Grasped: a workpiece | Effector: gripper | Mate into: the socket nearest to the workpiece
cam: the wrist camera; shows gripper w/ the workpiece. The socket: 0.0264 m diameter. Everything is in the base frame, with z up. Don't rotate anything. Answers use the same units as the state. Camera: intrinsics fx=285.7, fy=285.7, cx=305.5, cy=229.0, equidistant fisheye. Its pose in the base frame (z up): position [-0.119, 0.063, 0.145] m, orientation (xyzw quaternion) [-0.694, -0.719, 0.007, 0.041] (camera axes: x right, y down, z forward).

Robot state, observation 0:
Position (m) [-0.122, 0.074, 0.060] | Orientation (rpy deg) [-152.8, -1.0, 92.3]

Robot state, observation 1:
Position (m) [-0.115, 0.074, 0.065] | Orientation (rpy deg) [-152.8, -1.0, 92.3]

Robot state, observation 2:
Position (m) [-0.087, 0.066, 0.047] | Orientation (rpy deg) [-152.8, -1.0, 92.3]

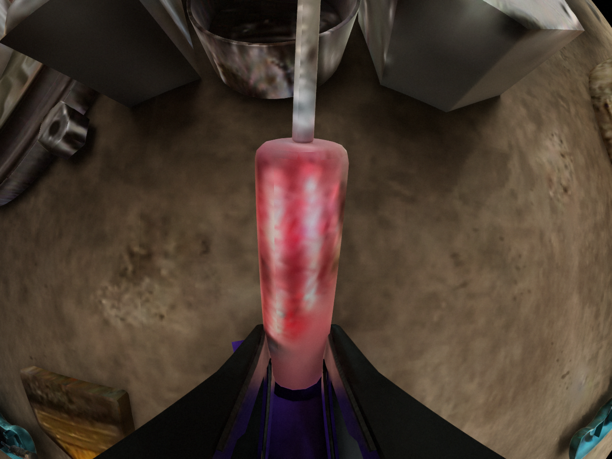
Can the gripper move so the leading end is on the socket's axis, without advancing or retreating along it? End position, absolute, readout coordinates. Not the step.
[-0.087, 0.066, 0.047]
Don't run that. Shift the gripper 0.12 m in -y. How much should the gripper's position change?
[0.000, -0.120, 0.000]
